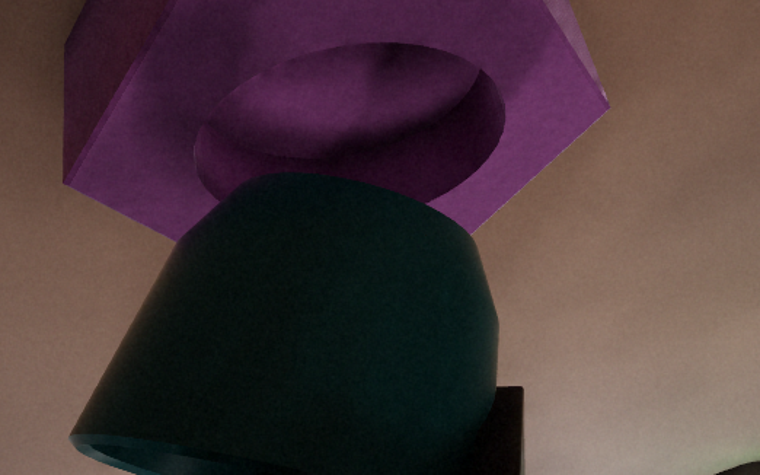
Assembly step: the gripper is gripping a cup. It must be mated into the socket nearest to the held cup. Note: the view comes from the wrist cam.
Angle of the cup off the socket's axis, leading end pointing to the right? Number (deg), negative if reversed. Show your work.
Leading end at [356, 230]
30 mm back along its center line: [308, 400]
If it were straight, that would be at [387, 392]
The difference has a component of 80.0 px to the left
At about 6.38 px/mm, that's 80.0 / 6.38 = 12.5 mm
Its back end leans asin(12.5 / 30) = 25° that way, so its leading end points to the right
=> 25

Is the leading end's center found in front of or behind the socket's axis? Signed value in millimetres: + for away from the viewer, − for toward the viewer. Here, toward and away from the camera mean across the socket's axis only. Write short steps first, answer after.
Leading end at [356, 230], socket at [356, 145]
Gap along the axis ≈ 18.2 mm
Pushed straight in, it lands at [341, 146]
Its miss has a component of 2.0 px toward the viewer
Scale that way ≈ 3.01 px/mm
Offset = 2.0 / 3.01 = 0.7 mm
=> -0.7

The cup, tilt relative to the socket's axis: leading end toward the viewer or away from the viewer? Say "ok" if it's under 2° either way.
toward

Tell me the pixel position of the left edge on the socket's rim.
[197, 176]

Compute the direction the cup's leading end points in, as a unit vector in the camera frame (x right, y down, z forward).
[0.19, -0.86, 0.47]

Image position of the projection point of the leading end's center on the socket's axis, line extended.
[372, 228]
